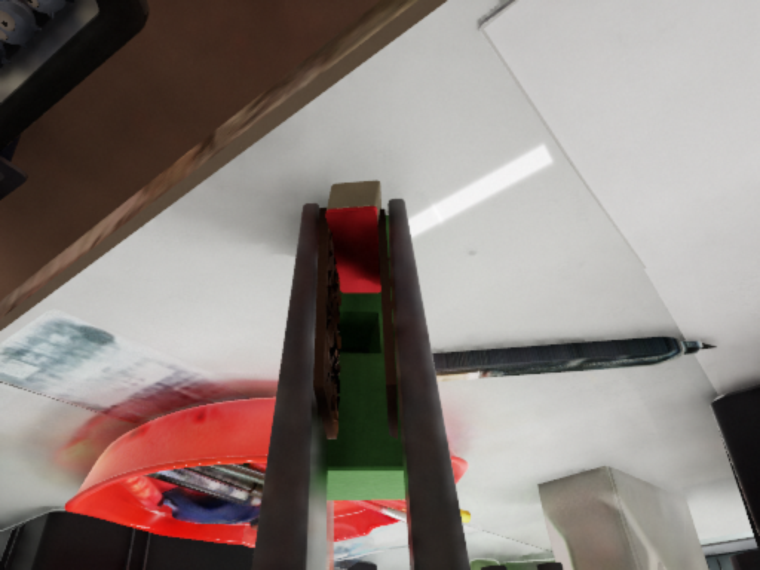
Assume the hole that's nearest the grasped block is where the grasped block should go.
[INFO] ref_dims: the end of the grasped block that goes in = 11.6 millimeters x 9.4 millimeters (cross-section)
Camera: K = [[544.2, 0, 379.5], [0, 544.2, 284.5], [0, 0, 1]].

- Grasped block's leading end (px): (362, 280)
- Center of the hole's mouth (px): (352, 331)
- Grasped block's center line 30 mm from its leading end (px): (352, 206)
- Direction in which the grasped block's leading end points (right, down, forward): [0.05, 0.57, 0.82]
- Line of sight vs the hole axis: 32°
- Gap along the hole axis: 11 mm
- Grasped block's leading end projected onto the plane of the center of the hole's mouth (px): (357, 302)
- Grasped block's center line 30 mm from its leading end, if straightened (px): (378, 203)
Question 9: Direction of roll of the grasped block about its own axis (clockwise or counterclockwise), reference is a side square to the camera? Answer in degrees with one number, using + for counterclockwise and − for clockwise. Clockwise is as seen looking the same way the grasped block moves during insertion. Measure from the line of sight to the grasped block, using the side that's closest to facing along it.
-13
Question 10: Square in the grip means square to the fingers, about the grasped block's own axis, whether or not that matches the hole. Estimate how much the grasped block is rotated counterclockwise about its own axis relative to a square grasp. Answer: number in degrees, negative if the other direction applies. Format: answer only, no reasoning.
-8
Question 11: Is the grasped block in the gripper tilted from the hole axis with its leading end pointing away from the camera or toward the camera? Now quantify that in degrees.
Away, 4°
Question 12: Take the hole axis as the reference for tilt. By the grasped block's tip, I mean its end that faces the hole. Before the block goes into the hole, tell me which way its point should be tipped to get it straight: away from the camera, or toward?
Toward
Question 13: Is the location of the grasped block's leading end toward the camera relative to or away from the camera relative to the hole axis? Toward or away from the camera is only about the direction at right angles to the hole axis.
Away
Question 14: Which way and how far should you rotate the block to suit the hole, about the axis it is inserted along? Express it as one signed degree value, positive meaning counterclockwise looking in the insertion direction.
+9°
